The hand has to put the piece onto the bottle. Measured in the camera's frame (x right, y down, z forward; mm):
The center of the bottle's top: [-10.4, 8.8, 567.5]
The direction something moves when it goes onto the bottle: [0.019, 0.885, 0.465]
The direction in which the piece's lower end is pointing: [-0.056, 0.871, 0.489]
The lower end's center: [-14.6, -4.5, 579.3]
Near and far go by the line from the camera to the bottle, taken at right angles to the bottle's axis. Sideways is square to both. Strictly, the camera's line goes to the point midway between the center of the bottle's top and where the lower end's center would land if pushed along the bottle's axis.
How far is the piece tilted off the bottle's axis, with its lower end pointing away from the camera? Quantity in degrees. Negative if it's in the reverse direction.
+2
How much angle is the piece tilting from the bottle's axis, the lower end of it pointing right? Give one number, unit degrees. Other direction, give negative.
-4
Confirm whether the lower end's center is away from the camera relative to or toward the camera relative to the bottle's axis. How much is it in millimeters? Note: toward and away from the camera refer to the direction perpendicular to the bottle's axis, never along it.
away, 16.8 mm
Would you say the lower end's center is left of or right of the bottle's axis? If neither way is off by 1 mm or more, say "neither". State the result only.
left
